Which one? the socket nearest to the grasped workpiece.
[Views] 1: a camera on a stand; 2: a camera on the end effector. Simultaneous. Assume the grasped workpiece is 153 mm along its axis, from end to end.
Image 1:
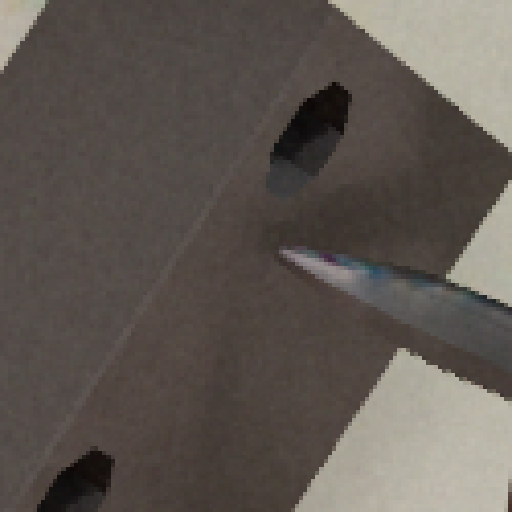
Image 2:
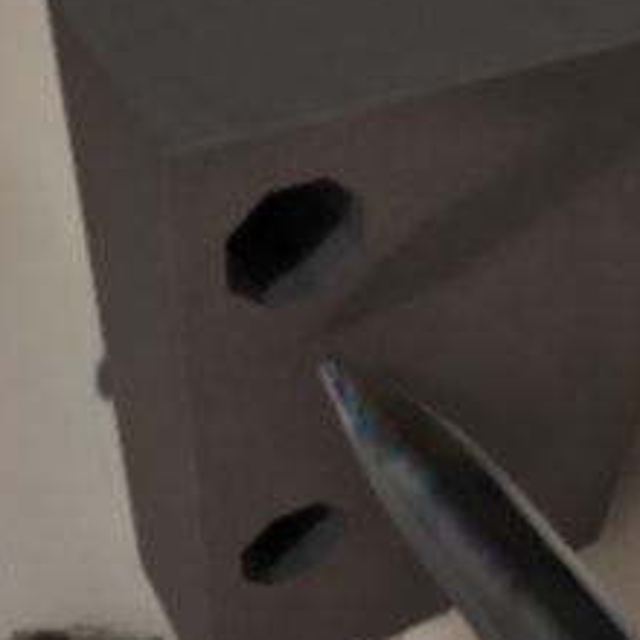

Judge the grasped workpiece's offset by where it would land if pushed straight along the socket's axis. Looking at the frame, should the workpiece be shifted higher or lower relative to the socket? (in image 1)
Higher
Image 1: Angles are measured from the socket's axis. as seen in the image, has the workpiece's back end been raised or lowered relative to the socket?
it's been raised.
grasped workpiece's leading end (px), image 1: (278, 252)
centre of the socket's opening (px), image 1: (308, 141)
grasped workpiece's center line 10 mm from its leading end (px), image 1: (377, 295)
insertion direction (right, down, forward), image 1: [-0.74, -0.52, 0.42]
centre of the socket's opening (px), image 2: (297, 245)
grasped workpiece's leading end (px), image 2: (326, 356)
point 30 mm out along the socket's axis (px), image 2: (527, 554)
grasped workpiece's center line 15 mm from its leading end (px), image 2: (427, 473)
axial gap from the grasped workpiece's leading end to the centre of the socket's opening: 2.9 mm
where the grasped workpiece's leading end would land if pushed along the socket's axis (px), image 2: (309, 333)
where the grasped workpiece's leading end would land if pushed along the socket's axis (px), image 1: (253, 235)
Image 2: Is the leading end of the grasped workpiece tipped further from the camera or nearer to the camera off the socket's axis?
further
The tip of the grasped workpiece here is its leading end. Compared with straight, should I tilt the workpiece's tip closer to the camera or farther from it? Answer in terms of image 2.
Closer to the camera.
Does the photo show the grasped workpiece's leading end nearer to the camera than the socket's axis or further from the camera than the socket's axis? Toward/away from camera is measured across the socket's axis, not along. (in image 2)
further
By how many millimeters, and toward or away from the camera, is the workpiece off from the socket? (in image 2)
8.9 mm away from the camera.
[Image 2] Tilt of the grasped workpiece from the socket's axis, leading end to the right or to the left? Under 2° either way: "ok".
left
